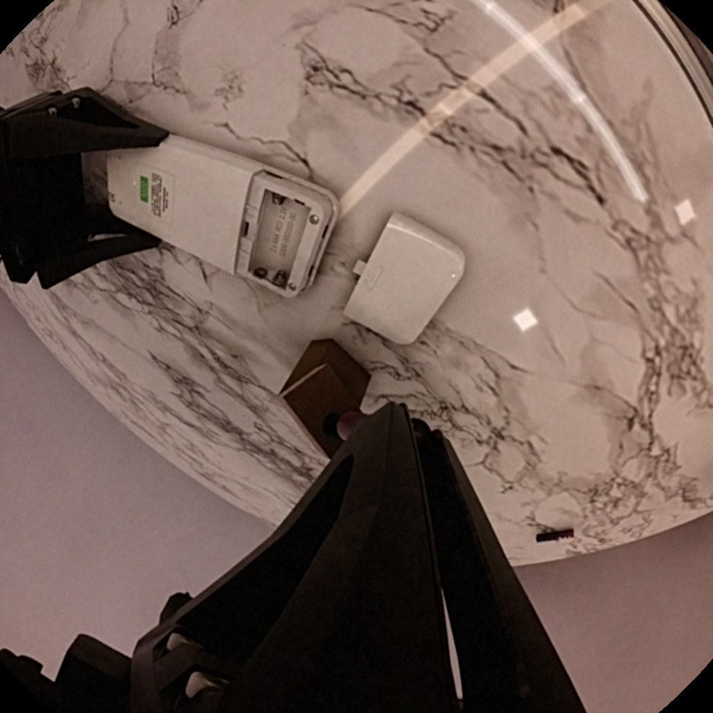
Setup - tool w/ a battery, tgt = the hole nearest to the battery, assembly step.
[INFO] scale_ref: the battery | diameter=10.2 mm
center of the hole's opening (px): [336, 425]
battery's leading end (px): [350, 426]
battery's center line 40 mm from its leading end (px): [407, 439]
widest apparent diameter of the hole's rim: 27 px
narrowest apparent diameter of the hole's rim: 26 px
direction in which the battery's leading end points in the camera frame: [-0.35, 0.12, 0.93]
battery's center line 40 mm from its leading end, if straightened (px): [406, 439]
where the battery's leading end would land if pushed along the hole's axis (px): [329, 421]
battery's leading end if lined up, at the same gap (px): [358, 431]

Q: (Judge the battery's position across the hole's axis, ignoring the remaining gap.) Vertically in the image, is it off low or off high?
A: High

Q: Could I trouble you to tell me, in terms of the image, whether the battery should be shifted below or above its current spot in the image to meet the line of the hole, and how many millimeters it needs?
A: Below, 1 mm

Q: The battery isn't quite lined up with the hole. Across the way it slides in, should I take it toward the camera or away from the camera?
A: away

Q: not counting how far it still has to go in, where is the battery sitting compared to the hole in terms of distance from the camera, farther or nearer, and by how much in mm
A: nearer, 3 mm
